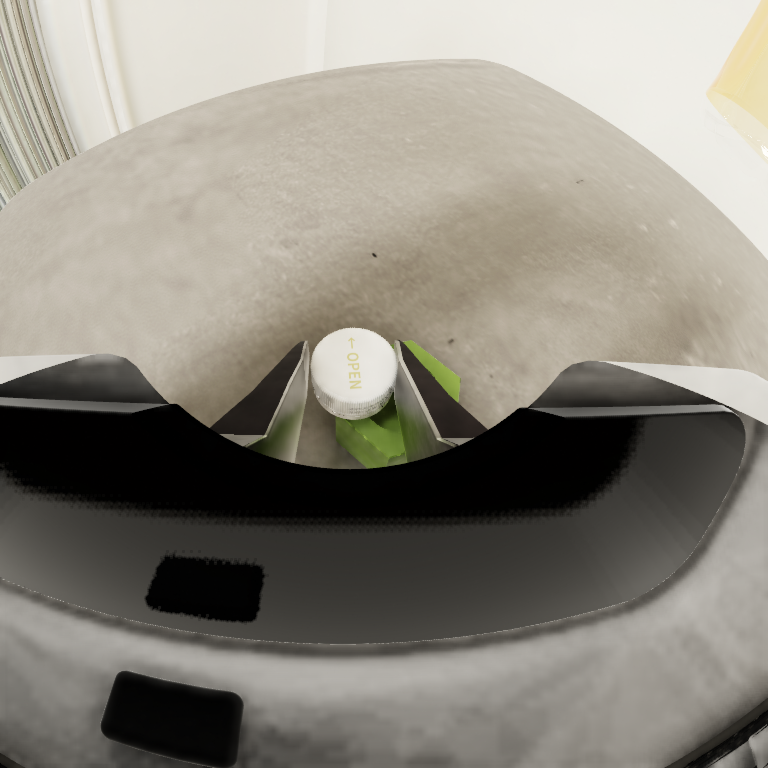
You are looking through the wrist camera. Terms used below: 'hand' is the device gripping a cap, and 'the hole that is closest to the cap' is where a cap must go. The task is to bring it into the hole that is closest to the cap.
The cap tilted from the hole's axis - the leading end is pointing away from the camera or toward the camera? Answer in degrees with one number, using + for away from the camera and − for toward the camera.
1
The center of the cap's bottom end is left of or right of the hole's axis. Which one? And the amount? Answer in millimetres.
18.5 mm left
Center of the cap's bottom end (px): (353, 382)
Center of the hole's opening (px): (401, 394)
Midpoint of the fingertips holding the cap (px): (353, 349)
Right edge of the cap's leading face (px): (392, 390)
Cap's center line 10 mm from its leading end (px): (354, 369)
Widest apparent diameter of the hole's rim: 82 px
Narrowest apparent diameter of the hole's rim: 73 px
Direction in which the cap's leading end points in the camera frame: [-0.10, 0.45, 0.89]
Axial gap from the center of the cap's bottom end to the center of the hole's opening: 2.3 mm
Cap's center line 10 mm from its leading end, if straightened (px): (354, 369)
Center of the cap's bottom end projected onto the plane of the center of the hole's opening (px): (353, 385)
